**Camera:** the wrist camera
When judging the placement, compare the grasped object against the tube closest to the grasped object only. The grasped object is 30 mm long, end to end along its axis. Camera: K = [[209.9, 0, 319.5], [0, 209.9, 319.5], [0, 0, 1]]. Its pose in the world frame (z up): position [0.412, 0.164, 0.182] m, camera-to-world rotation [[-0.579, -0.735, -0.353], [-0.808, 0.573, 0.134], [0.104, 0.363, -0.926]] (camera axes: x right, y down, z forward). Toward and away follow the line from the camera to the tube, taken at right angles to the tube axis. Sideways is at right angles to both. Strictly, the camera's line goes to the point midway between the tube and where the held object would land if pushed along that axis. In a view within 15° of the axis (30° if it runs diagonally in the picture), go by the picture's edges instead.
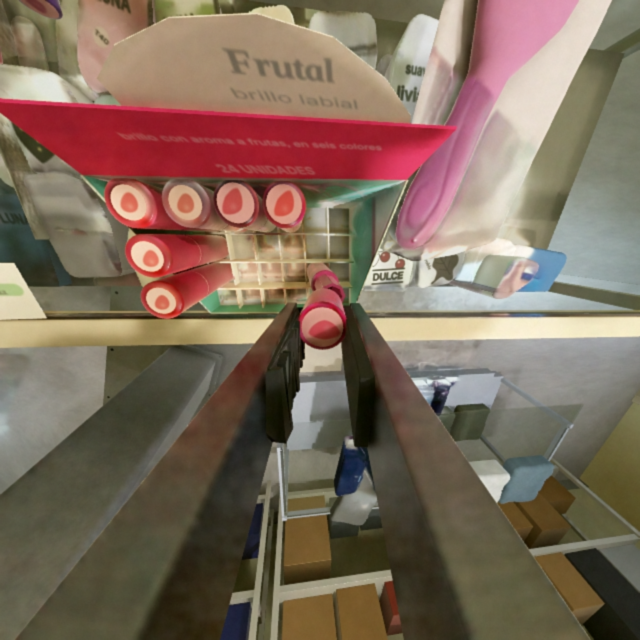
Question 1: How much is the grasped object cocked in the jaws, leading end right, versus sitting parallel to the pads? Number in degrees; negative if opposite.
0
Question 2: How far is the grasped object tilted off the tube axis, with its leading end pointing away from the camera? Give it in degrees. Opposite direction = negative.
7
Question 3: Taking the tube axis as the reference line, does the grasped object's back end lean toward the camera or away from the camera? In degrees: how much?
Toward, 7 deg
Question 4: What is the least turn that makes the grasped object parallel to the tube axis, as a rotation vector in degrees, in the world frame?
[4, -8, 0]
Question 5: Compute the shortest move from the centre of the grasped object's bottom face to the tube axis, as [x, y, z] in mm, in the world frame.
[0.2, -5.8, 0.0]
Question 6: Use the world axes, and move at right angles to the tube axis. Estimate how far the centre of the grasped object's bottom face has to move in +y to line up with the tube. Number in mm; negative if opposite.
-5.8
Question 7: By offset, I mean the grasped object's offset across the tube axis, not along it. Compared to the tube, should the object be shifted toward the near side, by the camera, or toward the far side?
Toward the near side, 1.2 mm.
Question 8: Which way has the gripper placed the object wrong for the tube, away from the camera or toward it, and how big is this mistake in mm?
Away from the camera, 1.2 mm.
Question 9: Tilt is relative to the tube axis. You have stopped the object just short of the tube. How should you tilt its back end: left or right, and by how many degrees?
Right, 5°
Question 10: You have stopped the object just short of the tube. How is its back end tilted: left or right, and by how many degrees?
Left, 5°
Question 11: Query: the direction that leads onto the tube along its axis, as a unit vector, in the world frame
[0.00, 0.00, -1.00]
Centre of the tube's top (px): [332, 296]
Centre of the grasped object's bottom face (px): [323, 306]
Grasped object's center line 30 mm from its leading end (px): [322, 327]
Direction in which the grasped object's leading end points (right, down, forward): [0.03, -0.29, 0.96]
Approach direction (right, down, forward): [-0.10, -0.36, 0.93]
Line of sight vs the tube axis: 18 deg
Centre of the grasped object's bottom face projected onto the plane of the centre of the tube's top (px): [322, 303]
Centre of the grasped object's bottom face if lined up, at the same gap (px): [333, 298]
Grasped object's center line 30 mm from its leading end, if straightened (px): [334, 333]
